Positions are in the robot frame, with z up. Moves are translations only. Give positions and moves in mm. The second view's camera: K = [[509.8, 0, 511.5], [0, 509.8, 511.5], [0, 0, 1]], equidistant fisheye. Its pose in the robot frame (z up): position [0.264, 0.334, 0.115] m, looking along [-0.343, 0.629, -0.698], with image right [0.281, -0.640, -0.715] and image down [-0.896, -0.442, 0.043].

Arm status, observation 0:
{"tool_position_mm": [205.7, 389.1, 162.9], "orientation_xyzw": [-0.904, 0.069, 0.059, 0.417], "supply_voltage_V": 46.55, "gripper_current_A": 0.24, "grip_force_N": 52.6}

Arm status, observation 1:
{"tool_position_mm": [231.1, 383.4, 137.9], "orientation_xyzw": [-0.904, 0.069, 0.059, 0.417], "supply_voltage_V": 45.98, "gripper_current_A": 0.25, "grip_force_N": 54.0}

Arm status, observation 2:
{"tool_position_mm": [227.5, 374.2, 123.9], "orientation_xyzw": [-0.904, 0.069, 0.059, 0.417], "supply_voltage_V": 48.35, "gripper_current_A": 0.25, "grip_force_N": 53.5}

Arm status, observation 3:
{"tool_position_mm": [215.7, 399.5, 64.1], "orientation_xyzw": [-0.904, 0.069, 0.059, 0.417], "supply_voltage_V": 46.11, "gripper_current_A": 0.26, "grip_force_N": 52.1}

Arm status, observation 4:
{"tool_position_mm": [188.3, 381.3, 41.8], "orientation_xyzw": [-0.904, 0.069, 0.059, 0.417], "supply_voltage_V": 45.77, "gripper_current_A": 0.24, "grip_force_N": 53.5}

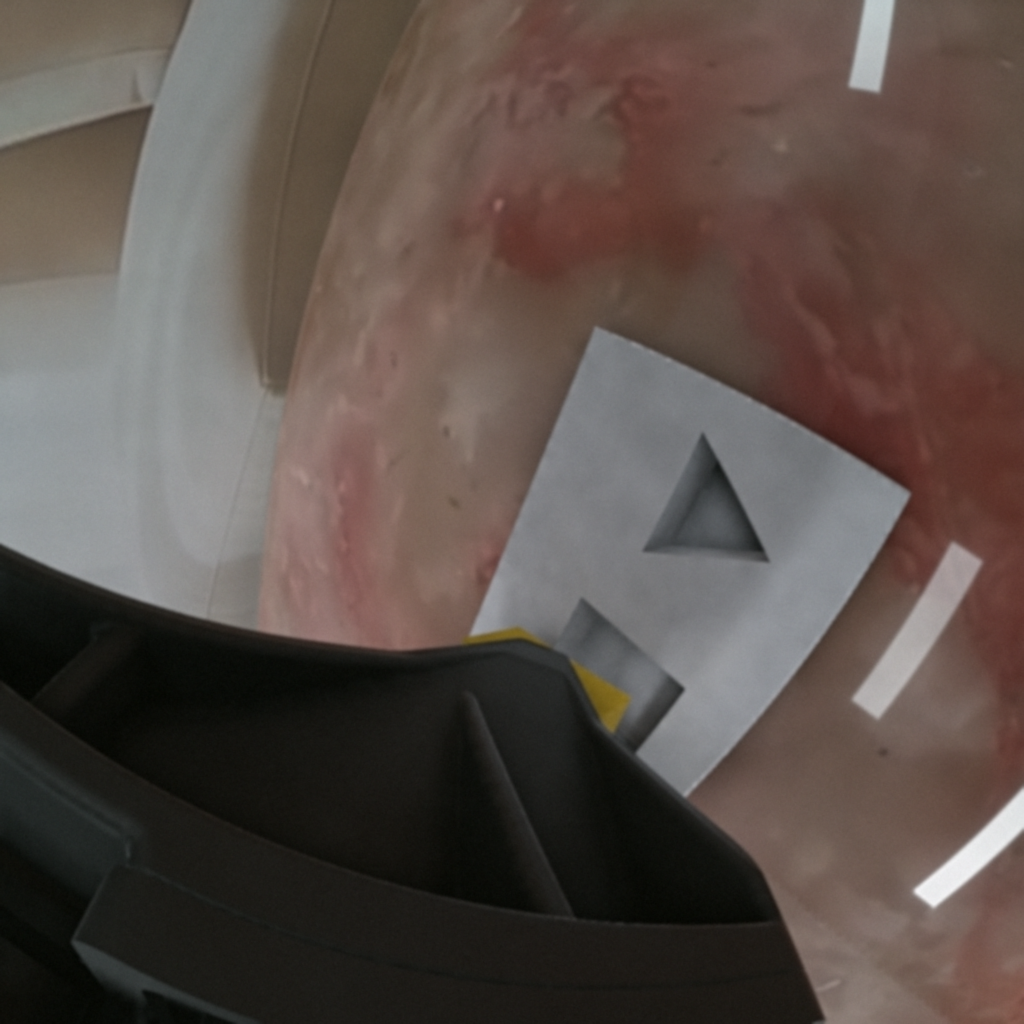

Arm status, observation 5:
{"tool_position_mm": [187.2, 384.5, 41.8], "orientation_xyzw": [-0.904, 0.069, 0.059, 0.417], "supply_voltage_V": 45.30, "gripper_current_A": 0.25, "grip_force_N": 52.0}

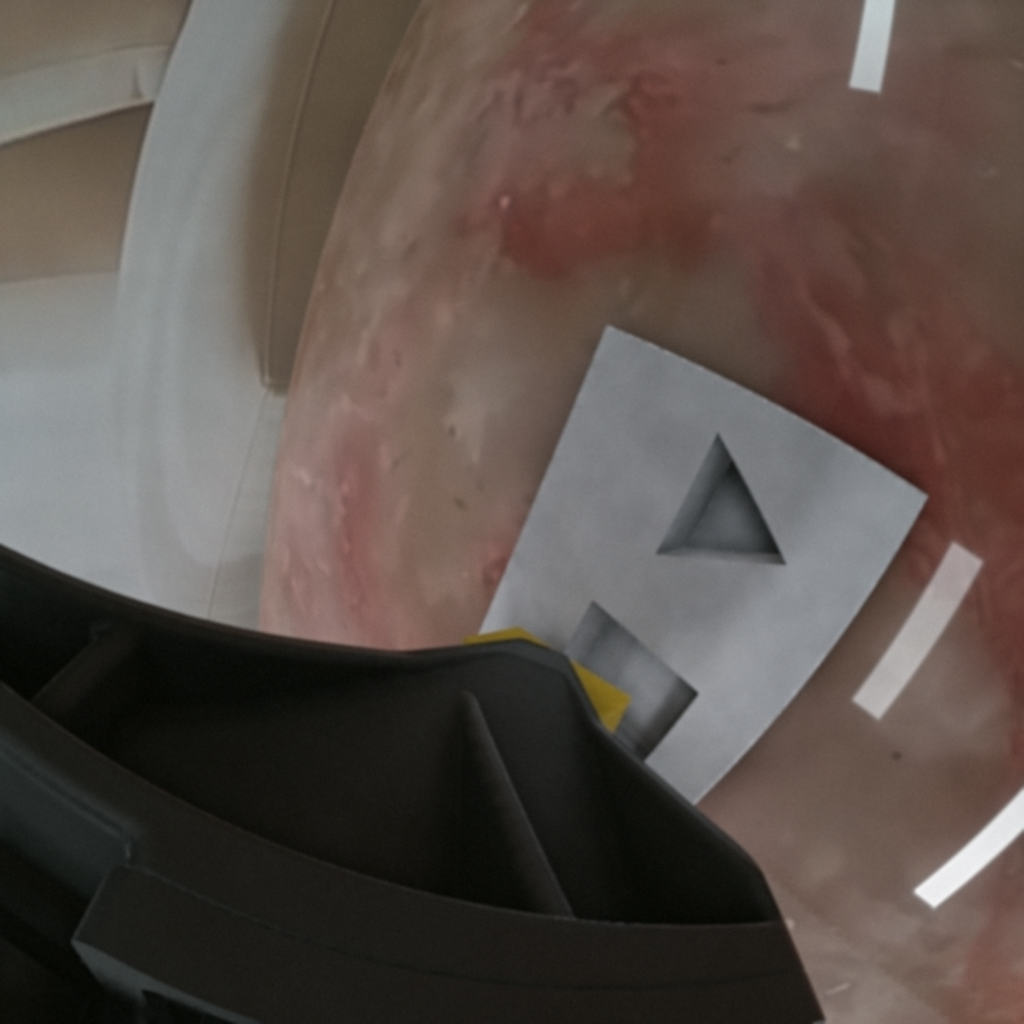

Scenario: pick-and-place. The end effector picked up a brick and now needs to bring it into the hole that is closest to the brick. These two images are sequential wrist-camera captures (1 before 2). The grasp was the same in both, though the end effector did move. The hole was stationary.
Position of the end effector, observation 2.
[227.5, 374.2, 123.9]
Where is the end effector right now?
[187.2, 384.5, 41.8]
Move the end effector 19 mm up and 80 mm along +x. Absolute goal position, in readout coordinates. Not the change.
[267.2, 384.5, 60.8]
